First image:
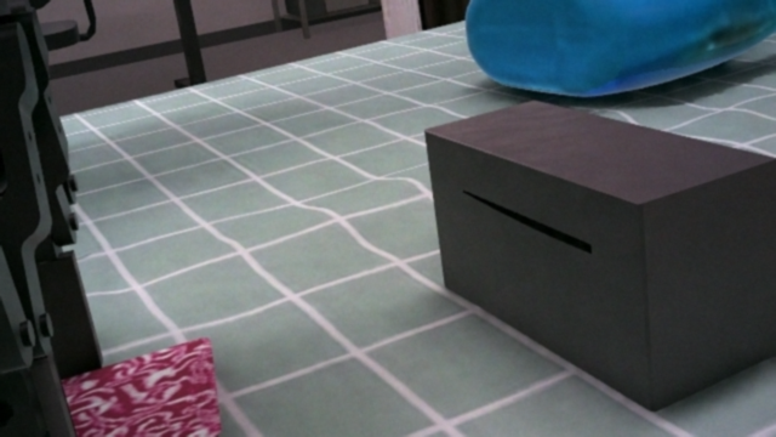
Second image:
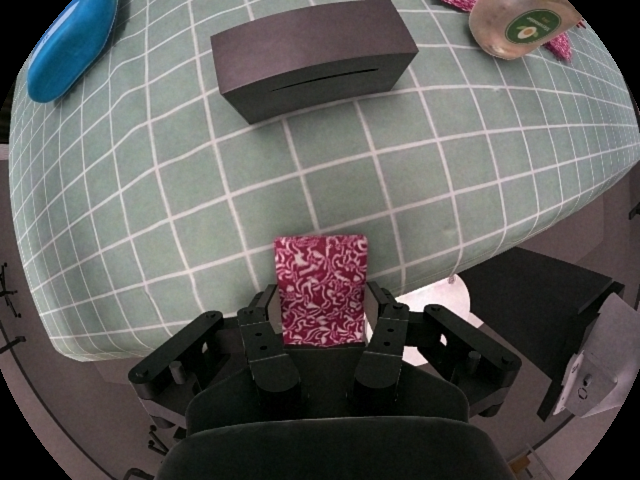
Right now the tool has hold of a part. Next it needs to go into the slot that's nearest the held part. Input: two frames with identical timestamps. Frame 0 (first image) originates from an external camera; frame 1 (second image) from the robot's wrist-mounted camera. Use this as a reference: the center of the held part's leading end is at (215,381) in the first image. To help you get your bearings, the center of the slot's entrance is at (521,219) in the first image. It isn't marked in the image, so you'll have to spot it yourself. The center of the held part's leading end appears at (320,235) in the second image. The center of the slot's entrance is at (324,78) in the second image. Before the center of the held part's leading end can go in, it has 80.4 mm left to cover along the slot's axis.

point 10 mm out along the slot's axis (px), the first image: (488,229)
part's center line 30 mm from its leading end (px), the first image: (99,416)
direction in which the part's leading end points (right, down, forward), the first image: [0.95, -0.28, 0.13]
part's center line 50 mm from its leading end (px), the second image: (322,309)
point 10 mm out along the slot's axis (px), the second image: (330,94)
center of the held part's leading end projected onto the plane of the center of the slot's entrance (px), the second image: (284,109)
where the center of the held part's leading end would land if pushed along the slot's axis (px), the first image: (482,289)
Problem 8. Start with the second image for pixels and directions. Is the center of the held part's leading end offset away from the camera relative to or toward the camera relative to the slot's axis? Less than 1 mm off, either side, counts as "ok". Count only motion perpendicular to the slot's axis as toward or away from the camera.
away
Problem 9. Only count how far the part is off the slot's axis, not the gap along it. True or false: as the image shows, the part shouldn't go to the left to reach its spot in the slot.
True
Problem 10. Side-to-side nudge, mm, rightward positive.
26.1 mm
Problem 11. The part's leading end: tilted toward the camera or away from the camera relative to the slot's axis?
toward
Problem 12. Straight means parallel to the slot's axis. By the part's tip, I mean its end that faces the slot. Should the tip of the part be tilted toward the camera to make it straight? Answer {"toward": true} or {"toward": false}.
{"toward": false}
